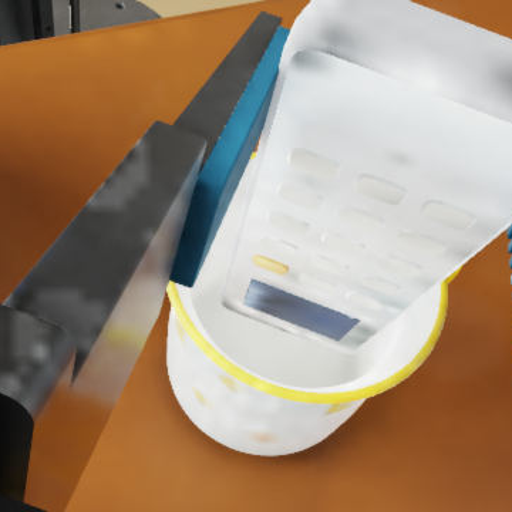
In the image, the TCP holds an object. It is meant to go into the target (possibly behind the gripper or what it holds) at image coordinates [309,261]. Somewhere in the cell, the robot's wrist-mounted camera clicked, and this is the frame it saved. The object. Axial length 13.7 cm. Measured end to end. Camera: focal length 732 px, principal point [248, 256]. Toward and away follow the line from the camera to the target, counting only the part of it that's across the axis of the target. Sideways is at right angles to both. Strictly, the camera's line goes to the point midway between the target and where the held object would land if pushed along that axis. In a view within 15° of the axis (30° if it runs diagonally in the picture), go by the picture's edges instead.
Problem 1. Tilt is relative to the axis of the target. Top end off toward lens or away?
toward
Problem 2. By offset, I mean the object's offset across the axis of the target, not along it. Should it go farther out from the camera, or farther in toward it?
Farther out from the camera, 32.9 mm.
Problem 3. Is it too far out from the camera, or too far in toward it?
Too far in toward the camera, 32.9 mm.
